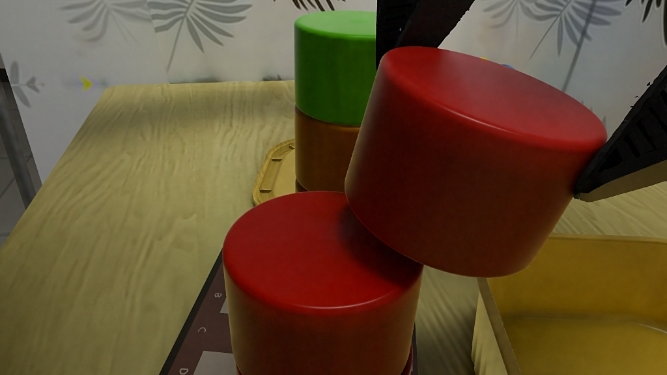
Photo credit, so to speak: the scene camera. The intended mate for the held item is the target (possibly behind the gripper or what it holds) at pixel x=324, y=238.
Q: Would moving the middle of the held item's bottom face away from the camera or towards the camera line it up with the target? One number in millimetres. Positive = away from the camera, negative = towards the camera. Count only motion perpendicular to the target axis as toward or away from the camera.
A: -9.5
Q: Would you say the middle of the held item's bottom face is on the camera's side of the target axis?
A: No
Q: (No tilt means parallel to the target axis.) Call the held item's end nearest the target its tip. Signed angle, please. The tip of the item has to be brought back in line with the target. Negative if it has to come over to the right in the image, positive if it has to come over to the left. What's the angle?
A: -12°
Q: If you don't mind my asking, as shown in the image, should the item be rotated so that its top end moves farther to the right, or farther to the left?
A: Its top end should move 12° farther to the left.
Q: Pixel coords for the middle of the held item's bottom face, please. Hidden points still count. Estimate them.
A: (438,211)
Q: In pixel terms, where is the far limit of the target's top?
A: (337,189)
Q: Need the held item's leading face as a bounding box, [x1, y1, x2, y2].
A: [343, 159, 535, 281]
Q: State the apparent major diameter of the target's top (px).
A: 202 px
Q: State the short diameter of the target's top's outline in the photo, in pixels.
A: 120 px
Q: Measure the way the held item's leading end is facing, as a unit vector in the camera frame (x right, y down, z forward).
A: [-0.24, 0.82, 0.52]
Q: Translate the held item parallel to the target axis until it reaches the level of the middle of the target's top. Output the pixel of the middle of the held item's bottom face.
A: (435,230)
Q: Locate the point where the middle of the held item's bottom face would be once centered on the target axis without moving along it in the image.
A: (325,218)
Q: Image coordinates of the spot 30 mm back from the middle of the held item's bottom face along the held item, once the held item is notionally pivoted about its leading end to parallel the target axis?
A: (455,107)
